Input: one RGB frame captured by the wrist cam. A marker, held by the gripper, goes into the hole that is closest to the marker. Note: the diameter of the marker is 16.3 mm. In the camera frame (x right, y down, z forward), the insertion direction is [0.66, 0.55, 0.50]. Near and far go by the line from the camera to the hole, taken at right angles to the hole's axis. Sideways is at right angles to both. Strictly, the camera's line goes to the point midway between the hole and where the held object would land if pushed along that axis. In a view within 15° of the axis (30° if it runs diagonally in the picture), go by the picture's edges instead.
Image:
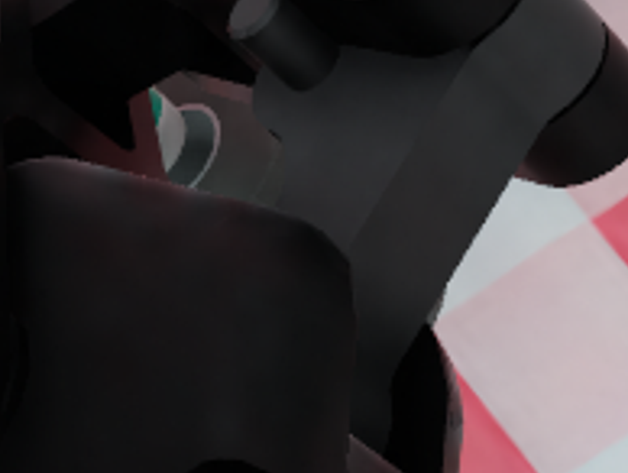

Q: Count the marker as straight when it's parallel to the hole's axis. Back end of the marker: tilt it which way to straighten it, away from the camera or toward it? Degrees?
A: Toward the camera, 4°
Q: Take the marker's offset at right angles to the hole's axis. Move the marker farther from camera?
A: No
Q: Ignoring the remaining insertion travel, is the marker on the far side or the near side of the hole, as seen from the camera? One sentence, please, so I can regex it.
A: It is on the far side.
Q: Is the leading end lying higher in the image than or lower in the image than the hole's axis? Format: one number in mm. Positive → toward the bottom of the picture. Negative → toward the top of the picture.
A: 2
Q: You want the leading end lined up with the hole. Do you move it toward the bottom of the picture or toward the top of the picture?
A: Up
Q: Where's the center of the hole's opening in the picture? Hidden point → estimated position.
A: (171, 155)
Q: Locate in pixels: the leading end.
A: (152, 153)
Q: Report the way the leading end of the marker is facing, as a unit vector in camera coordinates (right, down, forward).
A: [0.70, 0.56, 0.45]
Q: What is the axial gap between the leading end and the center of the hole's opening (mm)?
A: 2 mm
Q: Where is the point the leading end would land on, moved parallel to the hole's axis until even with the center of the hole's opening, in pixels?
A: (159, 158)
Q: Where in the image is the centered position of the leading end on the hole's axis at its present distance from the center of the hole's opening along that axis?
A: (164, 150)
